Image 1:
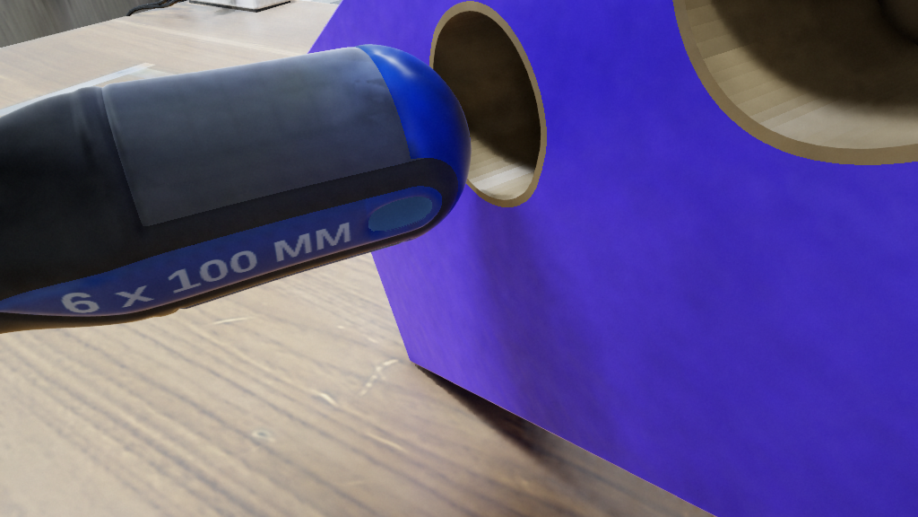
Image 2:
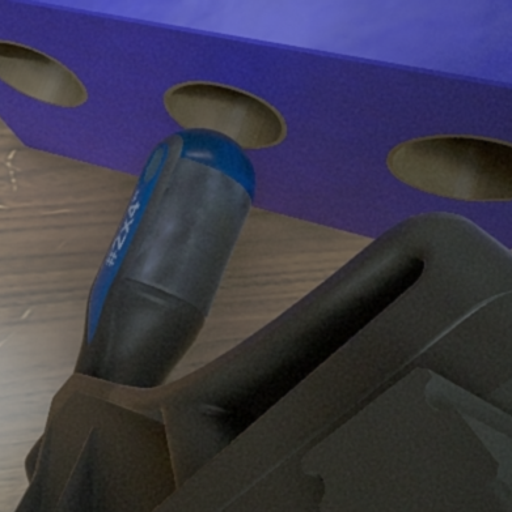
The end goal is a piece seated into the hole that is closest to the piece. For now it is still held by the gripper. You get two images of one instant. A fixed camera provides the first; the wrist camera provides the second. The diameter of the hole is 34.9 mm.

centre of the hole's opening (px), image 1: [480, 111]
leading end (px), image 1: [453, 130]
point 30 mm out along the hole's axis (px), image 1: [331, 156]
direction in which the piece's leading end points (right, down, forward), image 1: [0.87, -0.30, 0.39]
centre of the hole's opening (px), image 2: [223, 117]
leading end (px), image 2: [216, 140]
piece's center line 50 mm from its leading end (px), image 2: [154, 290]
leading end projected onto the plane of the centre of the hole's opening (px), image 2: [223, 120]
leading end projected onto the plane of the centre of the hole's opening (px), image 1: [483, 121]
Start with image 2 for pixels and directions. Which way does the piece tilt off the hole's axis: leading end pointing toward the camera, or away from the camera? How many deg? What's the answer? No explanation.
away, 3°
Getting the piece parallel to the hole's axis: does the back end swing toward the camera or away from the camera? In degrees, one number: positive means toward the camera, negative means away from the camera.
-3
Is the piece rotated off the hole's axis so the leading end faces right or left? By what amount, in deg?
right, 2°
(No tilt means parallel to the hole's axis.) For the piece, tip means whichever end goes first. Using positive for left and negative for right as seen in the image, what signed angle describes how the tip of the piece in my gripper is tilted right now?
-2°
